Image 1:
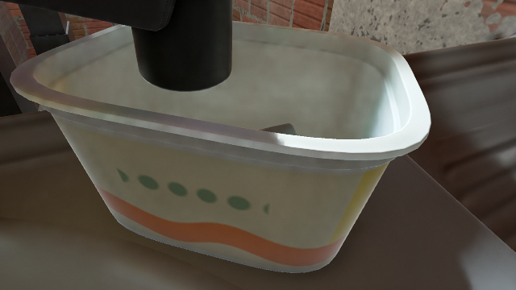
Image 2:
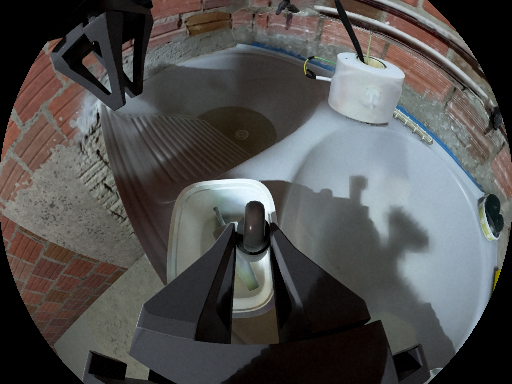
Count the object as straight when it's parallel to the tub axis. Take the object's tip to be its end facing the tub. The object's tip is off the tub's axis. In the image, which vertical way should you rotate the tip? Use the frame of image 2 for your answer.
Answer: Up
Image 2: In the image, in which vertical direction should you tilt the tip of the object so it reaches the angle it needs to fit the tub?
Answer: Up
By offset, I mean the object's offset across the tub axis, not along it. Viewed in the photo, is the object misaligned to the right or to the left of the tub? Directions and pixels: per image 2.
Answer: Right
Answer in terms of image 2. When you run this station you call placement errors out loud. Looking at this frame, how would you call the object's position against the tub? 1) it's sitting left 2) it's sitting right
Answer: 2
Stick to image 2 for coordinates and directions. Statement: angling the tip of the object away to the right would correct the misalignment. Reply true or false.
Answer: true
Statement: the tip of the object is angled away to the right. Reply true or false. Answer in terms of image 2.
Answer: false
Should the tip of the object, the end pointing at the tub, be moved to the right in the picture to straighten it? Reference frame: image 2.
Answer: Yes
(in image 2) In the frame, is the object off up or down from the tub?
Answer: down
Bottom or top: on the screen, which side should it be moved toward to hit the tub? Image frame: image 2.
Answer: top
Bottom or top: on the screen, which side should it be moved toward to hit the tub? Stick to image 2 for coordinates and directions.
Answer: top
